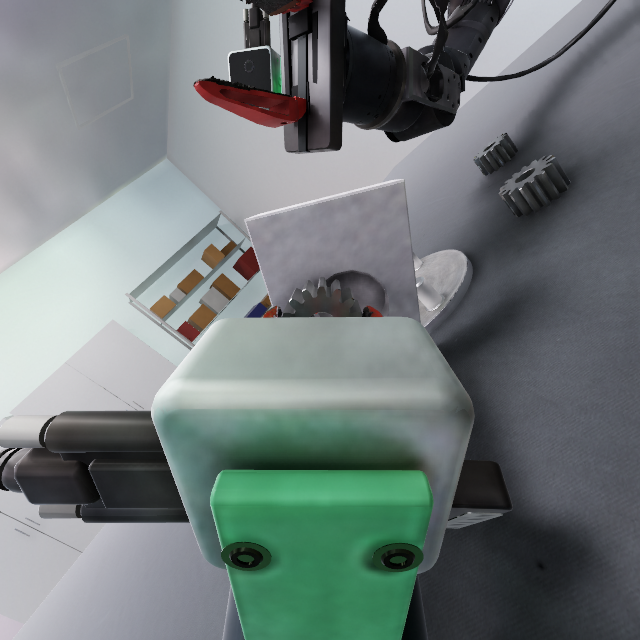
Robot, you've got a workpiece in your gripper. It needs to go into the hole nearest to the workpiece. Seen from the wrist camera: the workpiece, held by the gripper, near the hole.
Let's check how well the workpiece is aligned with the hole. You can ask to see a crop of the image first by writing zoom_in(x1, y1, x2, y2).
zoom_in(200, 190, 440, 430)
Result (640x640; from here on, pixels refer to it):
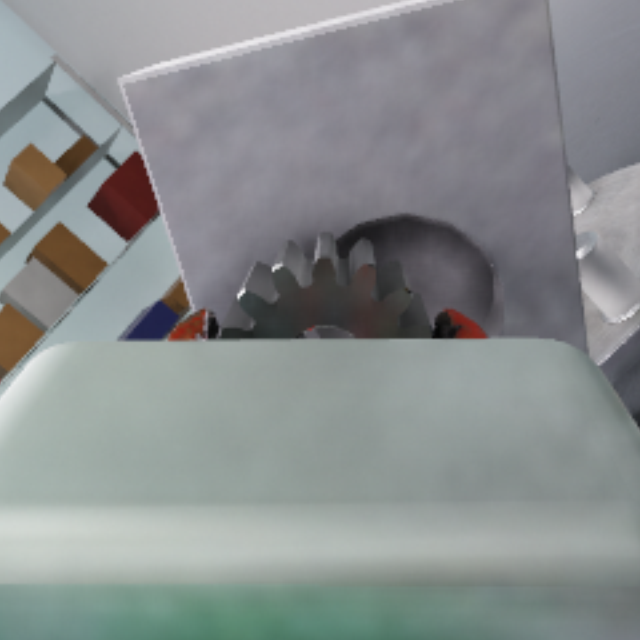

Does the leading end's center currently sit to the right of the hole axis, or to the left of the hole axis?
left

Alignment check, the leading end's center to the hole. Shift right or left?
right

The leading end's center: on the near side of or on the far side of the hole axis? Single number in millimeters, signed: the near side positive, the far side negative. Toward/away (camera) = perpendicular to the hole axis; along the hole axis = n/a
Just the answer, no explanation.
-1.0

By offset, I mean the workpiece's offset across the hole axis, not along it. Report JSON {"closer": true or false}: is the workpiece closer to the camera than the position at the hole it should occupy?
{"closer": false}

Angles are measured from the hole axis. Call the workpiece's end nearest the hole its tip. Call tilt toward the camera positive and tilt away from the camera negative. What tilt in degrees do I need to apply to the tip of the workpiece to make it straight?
+6°

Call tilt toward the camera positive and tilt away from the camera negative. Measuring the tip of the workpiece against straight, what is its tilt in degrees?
-6°
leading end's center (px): (328, 327)
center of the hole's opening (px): (402, 314)
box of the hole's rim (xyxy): [301, 215, 503, 402]
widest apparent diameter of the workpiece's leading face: 191 px
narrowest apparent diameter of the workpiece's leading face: 183 px
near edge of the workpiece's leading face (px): (324, 231)
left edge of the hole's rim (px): (300, 316)
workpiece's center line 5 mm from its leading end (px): (327, 333)
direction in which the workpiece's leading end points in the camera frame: [0.03, -0.31, 0.95]
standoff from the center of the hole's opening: 4.3 mm
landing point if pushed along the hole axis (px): (328, 319)
